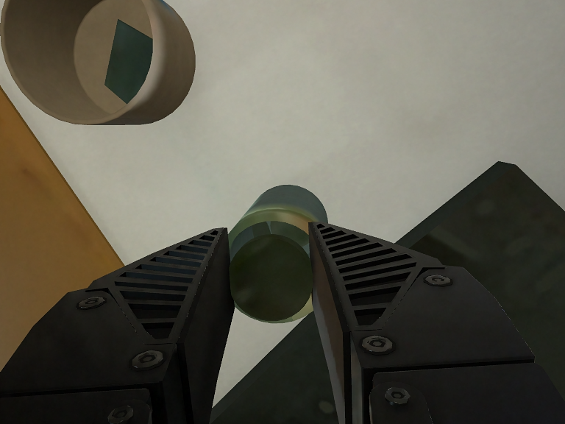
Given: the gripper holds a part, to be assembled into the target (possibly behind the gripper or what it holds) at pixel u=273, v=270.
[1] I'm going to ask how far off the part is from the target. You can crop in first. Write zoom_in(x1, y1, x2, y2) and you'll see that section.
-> zoom_in(210, 130, 420, 340)
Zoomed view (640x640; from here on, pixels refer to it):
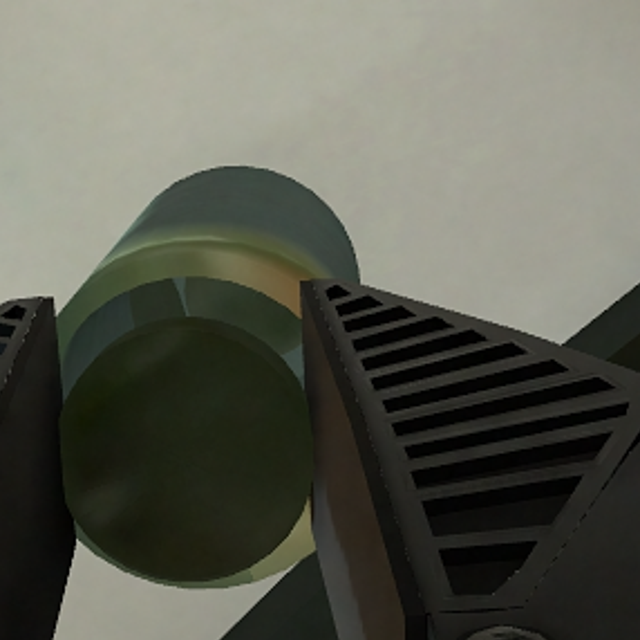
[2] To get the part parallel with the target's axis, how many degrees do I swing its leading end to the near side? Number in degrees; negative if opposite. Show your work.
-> Leading end at (190, 438)
10 mm back along its center line: (178, 469)
If it were straight, that would be at (179, 474)
The difference has a component of 4.2 px to the near side
At about 9.78 px/mm, that's 4.2 / 9.78 = 0.4 mm
Its rear end leans asin(0.4 / 10) = 2° that way, so its leading end points to the far side
So: 2
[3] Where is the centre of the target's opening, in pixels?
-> (195, 426)
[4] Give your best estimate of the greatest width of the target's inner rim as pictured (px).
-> 308
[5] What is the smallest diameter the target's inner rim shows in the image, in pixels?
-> 290
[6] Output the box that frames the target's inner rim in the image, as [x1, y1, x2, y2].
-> [45, 277, 349, 569]
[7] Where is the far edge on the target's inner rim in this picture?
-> (153, 563)
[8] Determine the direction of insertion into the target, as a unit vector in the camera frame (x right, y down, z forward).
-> [0.08, -0.20, 0.98]
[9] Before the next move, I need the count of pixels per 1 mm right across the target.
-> 9.3
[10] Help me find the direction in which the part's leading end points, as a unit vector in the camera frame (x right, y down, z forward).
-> [0.10, -0.15, 0.98]
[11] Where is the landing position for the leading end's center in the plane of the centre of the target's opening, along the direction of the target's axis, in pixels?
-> (195, 424)
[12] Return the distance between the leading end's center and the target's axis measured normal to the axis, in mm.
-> 0.2
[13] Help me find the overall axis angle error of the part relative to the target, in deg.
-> 3
